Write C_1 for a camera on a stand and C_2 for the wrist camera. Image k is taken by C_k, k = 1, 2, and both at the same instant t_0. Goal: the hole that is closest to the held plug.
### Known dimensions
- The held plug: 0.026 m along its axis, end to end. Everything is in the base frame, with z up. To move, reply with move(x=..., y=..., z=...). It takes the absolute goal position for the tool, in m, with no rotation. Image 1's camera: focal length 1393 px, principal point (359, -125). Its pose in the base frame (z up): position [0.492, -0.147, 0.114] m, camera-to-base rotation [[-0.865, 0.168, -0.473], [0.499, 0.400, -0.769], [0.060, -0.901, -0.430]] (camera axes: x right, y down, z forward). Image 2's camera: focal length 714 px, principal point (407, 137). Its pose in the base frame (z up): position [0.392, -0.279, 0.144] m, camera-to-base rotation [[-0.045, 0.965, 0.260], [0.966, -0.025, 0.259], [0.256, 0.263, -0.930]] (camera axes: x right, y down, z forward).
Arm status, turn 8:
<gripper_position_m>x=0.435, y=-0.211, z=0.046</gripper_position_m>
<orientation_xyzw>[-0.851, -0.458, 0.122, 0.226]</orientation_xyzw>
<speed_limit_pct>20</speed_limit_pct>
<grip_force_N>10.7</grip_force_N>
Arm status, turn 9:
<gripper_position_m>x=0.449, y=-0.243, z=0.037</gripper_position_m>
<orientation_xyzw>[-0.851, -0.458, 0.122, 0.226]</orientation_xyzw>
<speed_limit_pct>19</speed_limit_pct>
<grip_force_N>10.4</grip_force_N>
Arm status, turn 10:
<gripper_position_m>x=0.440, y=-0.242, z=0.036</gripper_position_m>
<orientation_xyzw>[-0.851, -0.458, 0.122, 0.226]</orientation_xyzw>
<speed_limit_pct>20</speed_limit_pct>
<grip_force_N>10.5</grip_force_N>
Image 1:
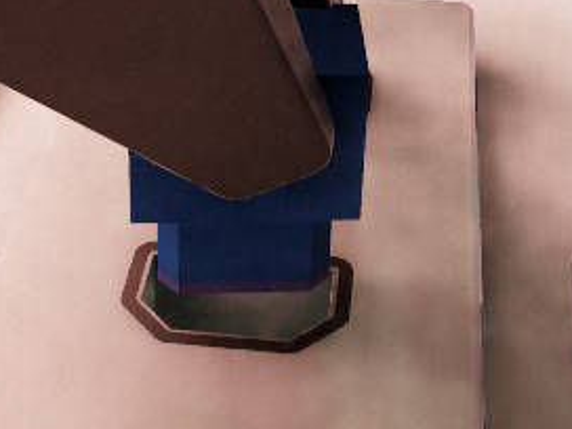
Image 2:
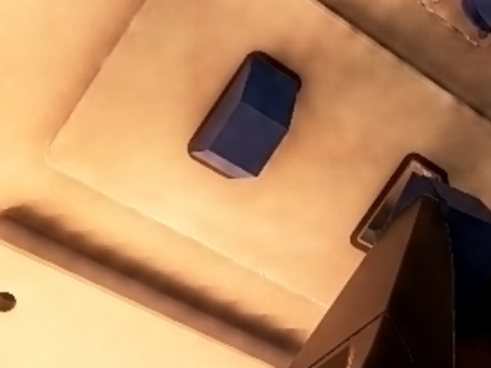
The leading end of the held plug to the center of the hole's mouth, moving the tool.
move(x=0.441, y=-0.242, z=0.032)
